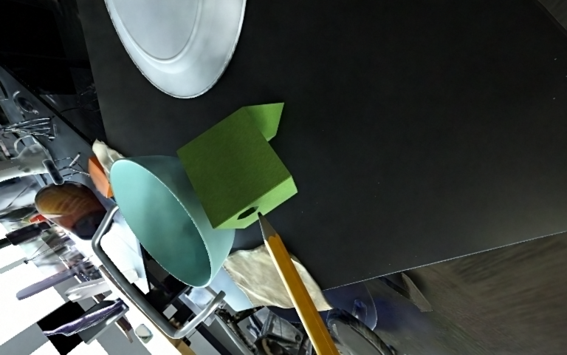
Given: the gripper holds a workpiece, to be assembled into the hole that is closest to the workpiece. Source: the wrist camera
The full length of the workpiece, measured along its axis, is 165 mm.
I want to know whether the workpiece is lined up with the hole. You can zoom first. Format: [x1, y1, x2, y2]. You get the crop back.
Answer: [200, 180, 300, 280]
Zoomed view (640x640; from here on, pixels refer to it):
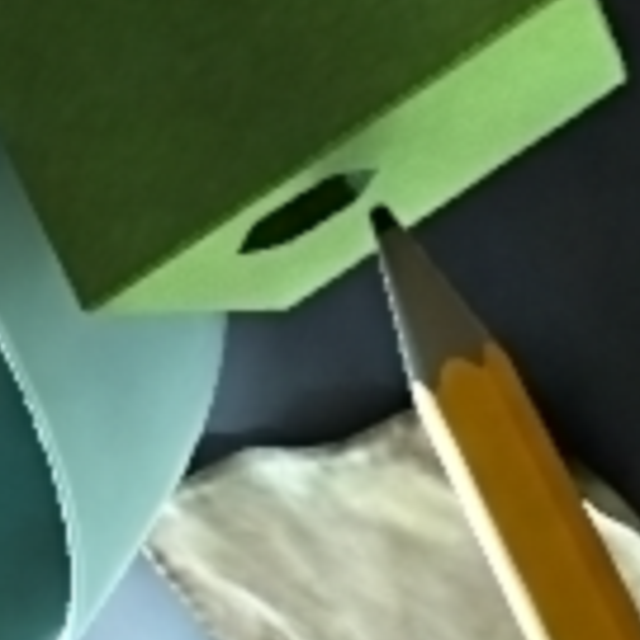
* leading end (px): [375, 207]
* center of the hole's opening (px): [308, 211]
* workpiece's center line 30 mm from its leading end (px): [555, 567]
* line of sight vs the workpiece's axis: 76°
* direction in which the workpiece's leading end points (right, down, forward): [-0.48, -0.81, 0.34]
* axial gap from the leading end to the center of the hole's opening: 4 mm
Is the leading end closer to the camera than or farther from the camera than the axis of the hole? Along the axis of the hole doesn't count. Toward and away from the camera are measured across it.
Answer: closer
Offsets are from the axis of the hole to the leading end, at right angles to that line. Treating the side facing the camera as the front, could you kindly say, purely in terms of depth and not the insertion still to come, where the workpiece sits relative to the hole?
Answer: In front of it
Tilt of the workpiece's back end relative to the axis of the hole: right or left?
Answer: left
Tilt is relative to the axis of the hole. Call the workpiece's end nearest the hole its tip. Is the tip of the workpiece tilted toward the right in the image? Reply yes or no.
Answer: yes
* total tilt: 4°
